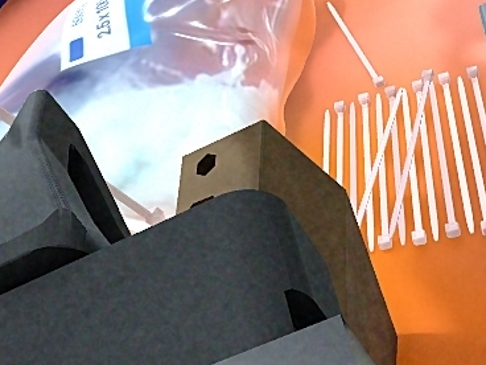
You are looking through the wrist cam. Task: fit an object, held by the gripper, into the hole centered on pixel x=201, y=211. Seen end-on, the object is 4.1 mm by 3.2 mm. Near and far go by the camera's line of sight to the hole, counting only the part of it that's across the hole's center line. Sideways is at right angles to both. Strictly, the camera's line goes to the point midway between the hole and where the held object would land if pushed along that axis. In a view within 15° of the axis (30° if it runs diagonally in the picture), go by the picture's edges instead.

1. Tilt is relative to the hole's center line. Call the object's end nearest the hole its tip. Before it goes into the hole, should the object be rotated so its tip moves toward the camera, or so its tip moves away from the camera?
It should be rotated so its tip moves toward the camera.
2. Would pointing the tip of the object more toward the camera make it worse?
No
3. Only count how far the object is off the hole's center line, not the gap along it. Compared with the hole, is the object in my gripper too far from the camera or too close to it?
It's too far from the camera.
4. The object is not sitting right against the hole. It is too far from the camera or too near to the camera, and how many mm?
Too far from the camera, by 6 mm.
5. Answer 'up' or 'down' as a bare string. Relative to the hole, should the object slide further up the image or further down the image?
up
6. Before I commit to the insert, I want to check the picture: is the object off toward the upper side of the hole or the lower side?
It's off toward the lower side in the picture.
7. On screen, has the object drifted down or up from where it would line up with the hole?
Down
